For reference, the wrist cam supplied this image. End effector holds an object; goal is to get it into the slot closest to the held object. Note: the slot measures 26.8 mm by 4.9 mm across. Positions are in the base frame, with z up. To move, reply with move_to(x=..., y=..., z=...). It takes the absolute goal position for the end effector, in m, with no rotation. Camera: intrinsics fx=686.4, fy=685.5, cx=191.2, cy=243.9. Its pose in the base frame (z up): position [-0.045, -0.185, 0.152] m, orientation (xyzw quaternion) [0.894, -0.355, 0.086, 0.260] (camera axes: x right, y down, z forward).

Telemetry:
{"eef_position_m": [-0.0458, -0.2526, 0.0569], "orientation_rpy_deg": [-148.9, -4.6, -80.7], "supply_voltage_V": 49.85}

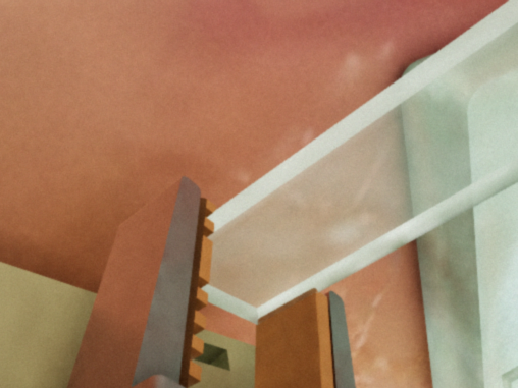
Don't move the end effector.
move_to(x=-0.0458, y=-0.2526, z=0.0569)
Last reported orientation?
[-148.9, -4.6, -80.7]
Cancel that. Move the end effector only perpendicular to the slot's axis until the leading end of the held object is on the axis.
move_to(x=-0.0448, y=-0.2551, z=0.0569)
